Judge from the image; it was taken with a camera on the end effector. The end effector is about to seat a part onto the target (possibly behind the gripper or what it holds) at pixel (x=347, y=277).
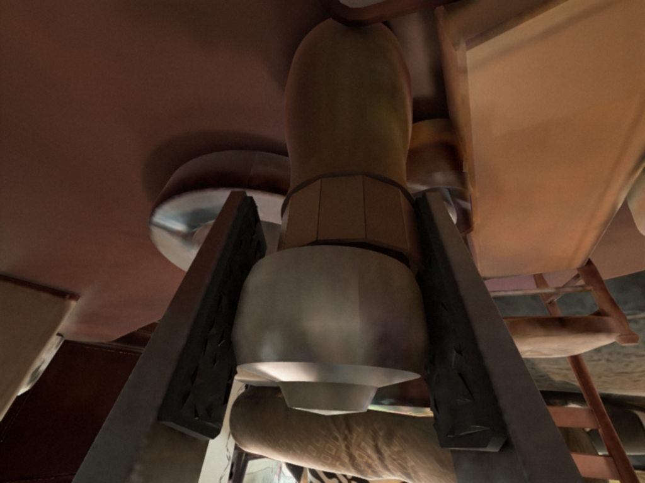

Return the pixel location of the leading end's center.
[330, 286]

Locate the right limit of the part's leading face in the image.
[413, 288]

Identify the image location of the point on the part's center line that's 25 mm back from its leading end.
[327, 402]

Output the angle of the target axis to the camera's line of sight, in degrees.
65.1°

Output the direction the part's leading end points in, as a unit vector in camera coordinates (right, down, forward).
[0.05, -0.85, 0.53]

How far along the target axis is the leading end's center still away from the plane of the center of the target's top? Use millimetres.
2 mm

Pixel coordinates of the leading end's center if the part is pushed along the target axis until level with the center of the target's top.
[331, 280]

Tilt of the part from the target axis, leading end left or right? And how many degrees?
left, 0.2°

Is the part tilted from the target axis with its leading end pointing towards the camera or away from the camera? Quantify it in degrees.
towards, 1.1°
